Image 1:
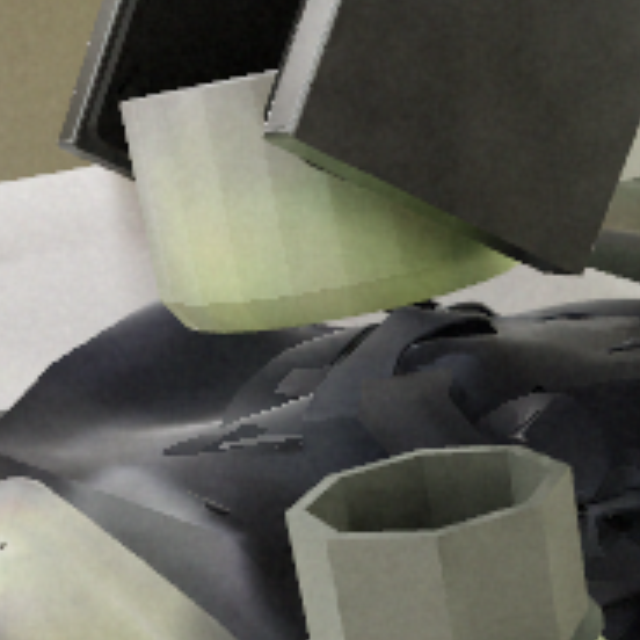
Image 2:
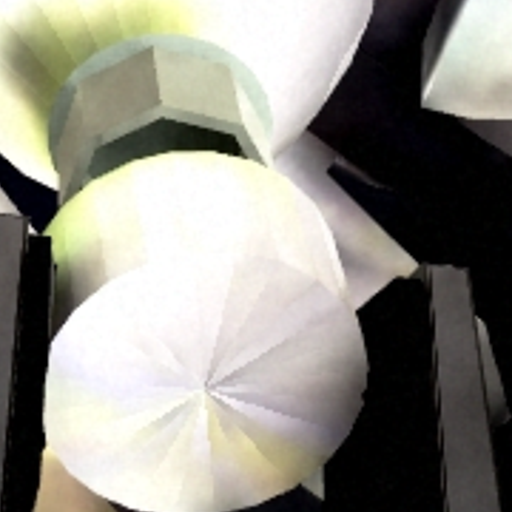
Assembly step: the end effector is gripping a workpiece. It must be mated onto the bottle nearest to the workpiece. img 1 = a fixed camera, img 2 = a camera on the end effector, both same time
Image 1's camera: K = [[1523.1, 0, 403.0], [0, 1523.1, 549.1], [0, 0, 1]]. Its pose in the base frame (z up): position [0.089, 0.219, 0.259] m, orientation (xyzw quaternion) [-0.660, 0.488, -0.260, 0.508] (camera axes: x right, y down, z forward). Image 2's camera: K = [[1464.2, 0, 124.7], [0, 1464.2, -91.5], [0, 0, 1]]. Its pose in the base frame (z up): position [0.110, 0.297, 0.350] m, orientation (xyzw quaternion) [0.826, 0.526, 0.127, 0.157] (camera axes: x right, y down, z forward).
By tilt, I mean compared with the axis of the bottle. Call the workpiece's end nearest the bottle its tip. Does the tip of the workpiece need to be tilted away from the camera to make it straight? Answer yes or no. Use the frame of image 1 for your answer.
yes

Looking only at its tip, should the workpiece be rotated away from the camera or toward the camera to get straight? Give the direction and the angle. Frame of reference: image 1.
Away from the camera, 2°

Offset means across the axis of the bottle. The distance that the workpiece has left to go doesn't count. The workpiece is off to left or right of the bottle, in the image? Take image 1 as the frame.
Left

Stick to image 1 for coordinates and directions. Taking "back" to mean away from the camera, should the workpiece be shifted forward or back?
back

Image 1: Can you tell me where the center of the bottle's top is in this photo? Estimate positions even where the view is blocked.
(427, 488)

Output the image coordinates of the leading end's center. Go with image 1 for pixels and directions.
(353, 287)

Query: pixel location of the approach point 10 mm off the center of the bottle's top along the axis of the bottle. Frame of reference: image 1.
(409, 370)

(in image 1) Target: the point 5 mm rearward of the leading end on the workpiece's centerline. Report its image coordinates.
(340, 221)

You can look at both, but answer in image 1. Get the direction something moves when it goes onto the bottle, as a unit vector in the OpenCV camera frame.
[0.15, 0.93, 0.35]

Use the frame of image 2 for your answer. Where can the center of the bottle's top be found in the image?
(168, 200)

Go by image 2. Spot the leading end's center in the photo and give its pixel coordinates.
(180, 269)

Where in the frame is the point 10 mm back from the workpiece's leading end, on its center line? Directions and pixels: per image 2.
(194, 339)

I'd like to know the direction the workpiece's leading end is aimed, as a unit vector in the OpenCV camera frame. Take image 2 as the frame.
[-0.09, -0.39, 0.92]

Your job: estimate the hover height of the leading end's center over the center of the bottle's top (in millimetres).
17.8

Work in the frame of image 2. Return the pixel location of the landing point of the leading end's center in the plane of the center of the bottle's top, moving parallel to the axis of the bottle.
(166, 164)

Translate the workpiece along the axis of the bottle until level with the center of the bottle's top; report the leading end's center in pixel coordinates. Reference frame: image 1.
(389, 506)
